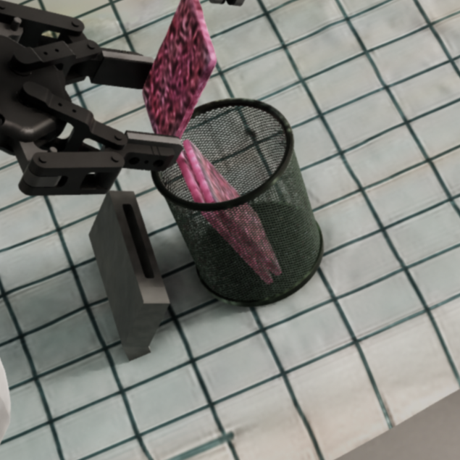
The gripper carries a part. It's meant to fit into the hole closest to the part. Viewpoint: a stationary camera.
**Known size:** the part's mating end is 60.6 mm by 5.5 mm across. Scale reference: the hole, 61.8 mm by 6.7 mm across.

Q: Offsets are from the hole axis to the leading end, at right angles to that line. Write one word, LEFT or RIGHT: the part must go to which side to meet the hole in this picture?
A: RIGHT
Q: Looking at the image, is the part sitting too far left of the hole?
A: Yes
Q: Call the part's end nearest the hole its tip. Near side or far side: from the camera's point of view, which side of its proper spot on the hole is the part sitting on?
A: Far side
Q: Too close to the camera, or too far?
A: Too far.
